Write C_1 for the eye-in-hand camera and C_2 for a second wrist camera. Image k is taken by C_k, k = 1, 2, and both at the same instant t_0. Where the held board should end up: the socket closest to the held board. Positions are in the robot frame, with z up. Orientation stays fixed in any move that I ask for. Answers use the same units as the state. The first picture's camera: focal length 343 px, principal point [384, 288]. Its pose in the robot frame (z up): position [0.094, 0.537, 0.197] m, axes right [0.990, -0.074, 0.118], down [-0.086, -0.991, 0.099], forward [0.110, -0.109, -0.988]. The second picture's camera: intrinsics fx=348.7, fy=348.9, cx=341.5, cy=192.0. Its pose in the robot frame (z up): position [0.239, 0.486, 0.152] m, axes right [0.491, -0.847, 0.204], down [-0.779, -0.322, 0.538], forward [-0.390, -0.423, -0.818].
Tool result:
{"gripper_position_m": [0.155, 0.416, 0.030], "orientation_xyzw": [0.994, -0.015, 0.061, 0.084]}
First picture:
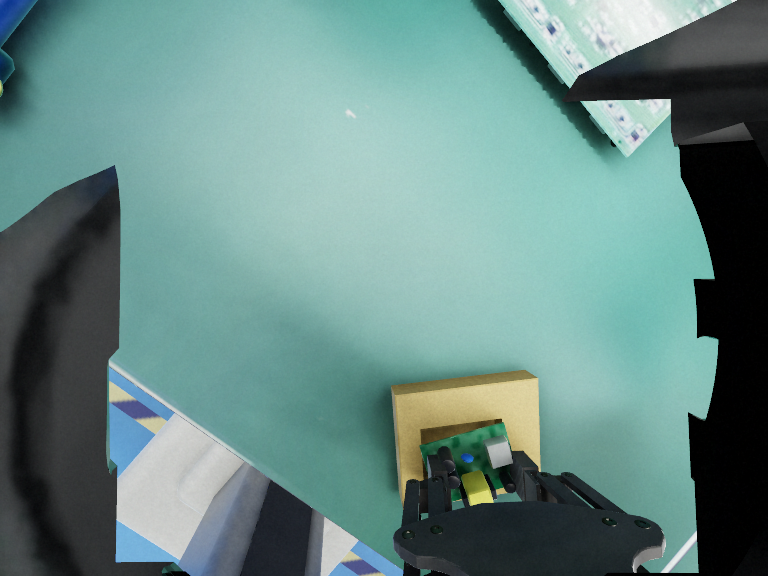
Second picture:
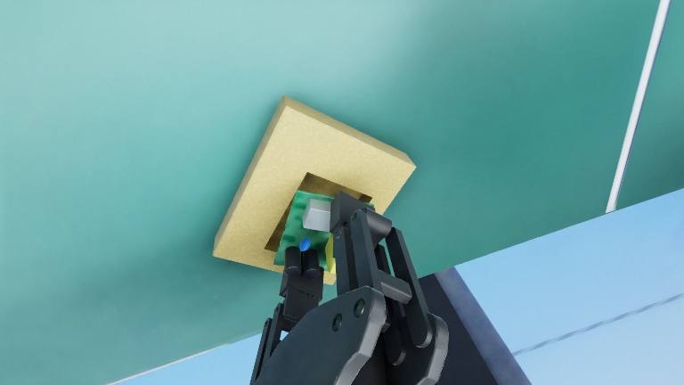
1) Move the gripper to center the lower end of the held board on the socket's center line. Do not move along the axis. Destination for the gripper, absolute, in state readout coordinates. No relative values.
[0.155, 0.416, 0.030]
